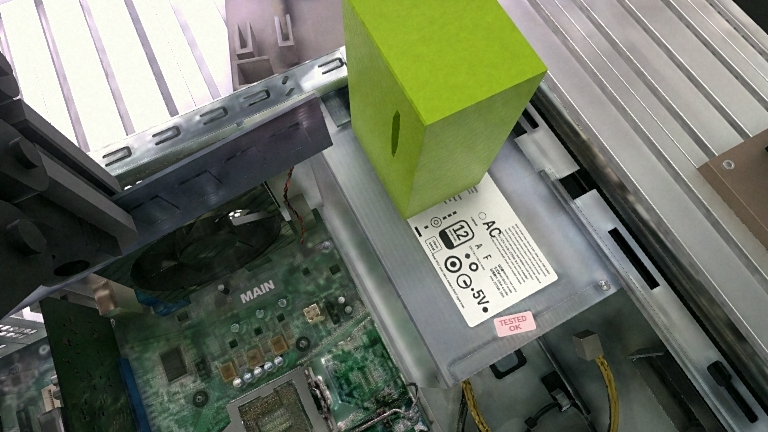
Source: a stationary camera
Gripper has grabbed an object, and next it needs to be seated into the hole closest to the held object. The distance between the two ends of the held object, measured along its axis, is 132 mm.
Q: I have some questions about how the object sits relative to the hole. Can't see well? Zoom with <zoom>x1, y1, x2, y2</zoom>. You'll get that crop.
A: <zoom>50, 0, 430, 380</zoom>
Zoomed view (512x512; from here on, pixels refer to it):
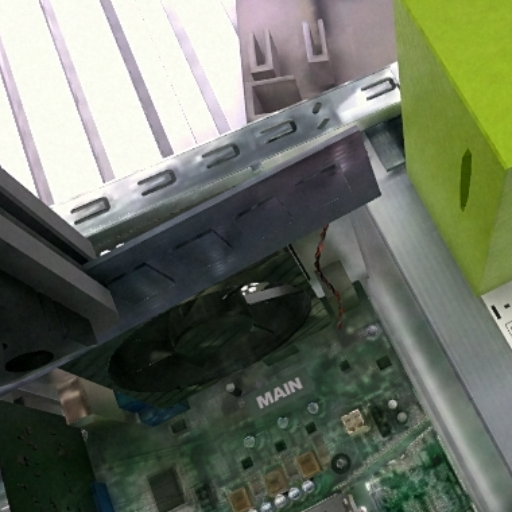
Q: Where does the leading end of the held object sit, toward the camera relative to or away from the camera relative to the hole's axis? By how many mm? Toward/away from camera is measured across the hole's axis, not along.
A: toward, 13.0 mm
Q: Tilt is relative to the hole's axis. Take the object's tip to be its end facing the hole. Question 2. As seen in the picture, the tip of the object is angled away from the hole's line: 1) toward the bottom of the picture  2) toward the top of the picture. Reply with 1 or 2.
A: 2
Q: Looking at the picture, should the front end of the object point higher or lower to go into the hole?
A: lower
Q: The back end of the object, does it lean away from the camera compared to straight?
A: Yes
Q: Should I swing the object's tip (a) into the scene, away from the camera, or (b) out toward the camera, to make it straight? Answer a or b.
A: a
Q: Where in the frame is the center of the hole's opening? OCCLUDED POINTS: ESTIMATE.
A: [464, 182]
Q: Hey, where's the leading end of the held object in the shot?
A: [370, 164]
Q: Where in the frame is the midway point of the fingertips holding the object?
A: [31, 297]
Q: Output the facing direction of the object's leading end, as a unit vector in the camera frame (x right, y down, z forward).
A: [0.87, -0.48, 0.10]
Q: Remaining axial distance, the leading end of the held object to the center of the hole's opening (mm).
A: 20.6 mm
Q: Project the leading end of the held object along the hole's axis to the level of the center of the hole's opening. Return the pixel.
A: [458, 125]
